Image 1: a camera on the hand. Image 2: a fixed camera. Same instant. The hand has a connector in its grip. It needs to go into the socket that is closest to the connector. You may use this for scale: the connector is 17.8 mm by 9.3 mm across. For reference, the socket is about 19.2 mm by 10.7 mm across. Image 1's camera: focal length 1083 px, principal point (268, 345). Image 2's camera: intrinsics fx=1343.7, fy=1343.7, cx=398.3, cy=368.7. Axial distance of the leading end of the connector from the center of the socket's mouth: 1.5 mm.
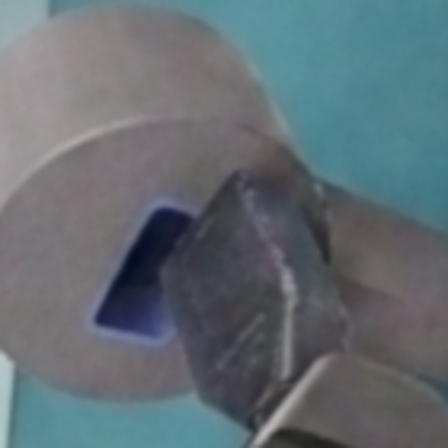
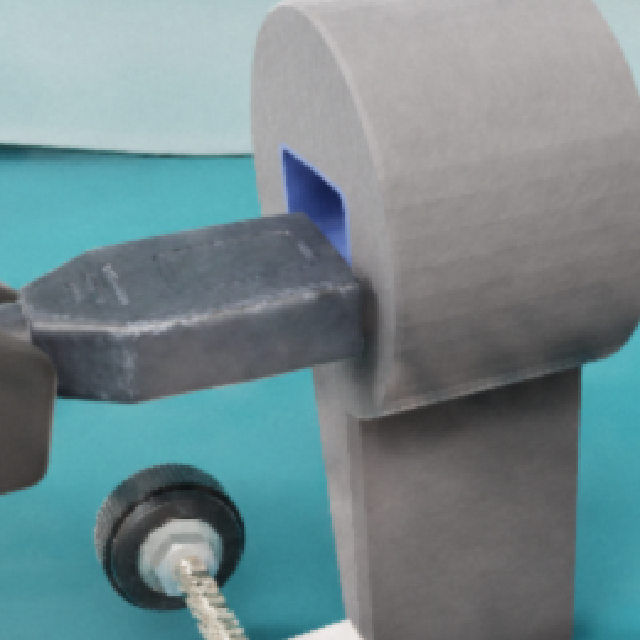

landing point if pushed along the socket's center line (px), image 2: (349, 277)

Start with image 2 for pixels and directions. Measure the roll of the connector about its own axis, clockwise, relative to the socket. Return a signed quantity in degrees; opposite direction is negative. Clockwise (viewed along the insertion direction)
7
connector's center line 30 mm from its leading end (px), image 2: (35, 340)
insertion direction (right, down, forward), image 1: [-0.27, -0.66, 0.70]
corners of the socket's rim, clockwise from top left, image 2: (281, 145), (342, 193), (351, 293), (291, 236)
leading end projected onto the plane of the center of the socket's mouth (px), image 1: (221, 225)
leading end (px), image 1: (224, 232)
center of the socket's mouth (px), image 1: (160, 276)
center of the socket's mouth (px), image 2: (314, 216)

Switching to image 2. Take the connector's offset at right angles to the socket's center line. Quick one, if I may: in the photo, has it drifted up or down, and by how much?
Down, 6.9 mm

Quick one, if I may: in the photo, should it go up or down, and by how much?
Up, 6.9 mm
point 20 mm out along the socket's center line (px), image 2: (129, 253)

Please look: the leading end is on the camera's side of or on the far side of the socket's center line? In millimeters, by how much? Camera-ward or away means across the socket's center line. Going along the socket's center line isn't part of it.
camera's side, 7.2 mm

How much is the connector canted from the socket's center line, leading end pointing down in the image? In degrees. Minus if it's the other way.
1
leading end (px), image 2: (334, 281)
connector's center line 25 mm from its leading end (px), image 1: (279, 374)
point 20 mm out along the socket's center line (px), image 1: (197, 389)
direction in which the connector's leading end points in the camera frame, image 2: [0.92, -0.21, 0.33]
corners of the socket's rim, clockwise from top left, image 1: (155, 203), (233, 227), (164, 341), (88, 324)
